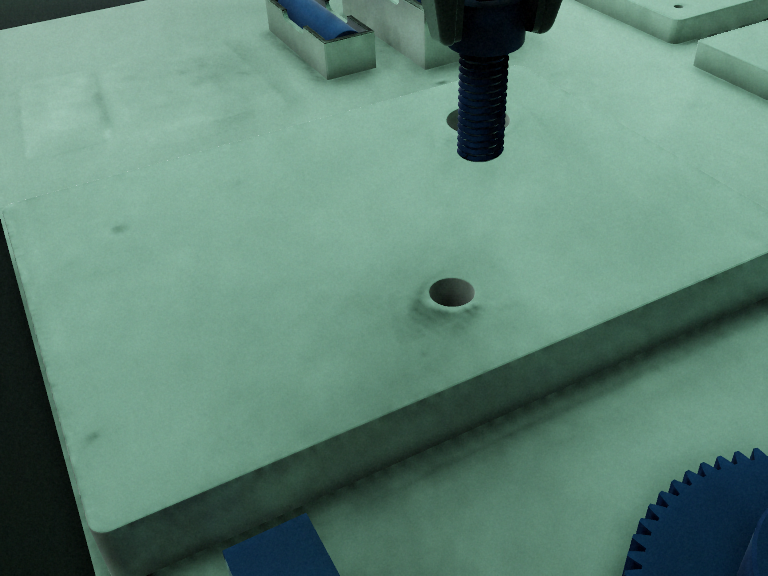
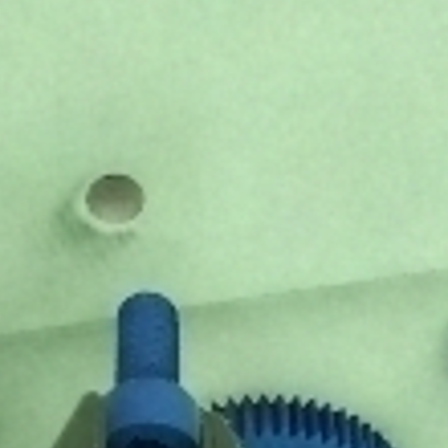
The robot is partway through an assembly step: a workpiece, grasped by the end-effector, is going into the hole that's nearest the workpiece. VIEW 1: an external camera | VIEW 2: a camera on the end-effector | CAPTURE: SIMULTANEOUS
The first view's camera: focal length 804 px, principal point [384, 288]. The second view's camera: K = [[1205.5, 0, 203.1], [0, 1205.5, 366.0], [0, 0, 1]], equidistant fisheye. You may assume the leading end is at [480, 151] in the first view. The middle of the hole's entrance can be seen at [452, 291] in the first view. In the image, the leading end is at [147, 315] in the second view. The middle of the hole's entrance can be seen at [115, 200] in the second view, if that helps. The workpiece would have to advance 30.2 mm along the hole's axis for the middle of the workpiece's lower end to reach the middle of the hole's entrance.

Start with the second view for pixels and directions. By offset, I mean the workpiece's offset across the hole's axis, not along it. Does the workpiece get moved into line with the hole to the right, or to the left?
left
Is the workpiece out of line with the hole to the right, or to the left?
right
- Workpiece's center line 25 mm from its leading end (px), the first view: [485, 11]
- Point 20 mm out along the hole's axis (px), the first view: [452, 206]
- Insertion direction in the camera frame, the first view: [0.05, 0.78, 0.63]
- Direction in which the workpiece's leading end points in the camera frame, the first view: [0.04, 0.77, 0.63]
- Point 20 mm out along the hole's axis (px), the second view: [111, 273]
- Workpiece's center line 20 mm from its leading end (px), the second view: [147, 415]
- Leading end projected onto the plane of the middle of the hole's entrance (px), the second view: [148, 199]
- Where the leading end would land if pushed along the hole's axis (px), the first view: [475, 285]
